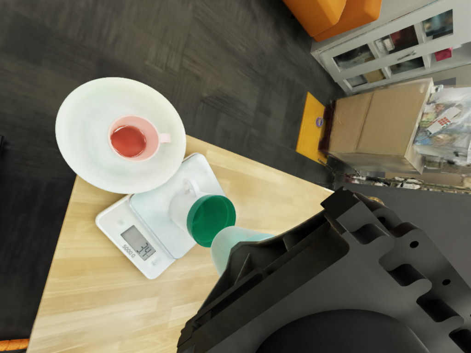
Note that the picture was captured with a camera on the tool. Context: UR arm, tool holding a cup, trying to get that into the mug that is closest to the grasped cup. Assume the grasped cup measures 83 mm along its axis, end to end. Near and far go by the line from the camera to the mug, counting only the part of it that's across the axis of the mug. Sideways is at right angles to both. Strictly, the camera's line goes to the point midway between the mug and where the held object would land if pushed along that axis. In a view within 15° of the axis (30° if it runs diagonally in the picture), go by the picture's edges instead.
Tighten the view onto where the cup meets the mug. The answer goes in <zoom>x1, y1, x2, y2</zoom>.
<zoom>140, 140, 310, 310</zoom>
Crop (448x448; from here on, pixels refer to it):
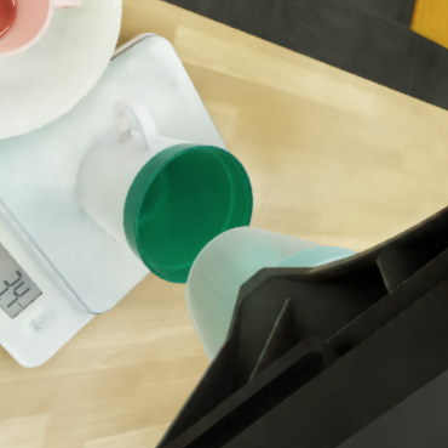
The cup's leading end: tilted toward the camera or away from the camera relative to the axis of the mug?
away
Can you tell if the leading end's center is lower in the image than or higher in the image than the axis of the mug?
lower
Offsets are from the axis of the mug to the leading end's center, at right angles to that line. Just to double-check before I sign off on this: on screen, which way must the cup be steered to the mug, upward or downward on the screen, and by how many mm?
Upward, 20.2 mm
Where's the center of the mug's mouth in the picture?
(199, 214)
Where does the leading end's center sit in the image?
(239, 283)
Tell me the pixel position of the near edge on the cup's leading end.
(193, 258)
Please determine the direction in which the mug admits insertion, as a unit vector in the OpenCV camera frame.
[-0.62, -0.08, 0.78]
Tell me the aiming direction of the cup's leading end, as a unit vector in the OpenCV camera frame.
[-0.44, 0.00, 0.90]
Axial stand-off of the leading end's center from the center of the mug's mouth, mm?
38.8 mm
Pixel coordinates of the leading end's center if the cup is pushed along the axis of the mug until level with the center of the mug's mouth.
(196, 257)
